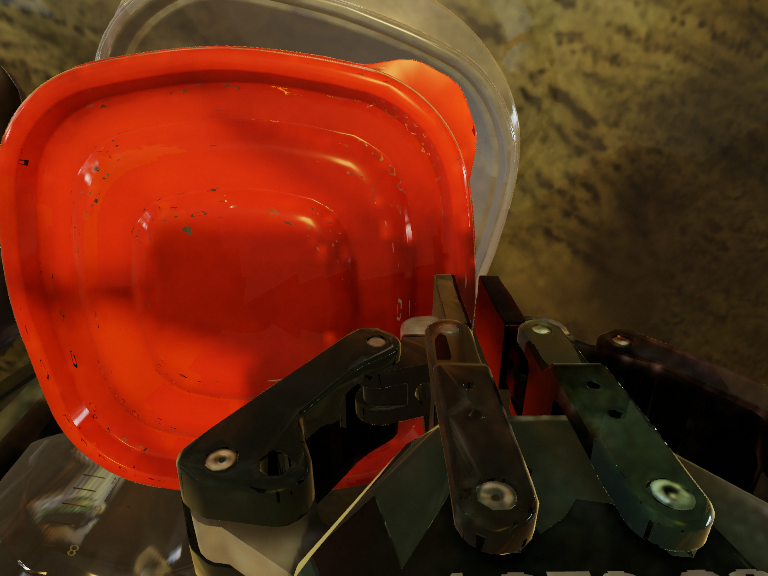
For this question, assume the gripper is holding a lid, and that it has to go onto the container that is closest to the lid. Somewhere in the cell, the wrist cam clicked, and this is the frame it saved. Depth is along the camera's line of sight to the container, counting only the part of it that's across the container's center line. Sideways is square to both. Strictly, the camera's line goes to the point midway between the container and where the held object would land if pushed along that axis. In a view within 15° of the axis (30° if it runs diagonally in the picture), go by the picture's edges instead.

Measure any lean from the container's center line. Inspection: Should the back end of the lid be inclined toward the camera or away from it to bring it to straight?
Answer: The back end should be inclined 6° away from the camera.
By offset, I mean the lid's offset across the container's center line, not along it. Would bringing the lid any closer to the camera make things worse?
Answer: No
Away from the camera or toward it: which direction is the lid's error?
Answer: Away from the camera.
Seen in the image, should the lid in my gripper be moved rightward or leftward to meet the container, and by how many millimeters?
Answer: Rightward, 0.8 mm
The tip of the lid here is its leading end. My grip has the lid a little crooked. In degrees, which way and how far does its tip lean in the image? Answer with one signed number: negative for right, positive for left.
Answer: -3°
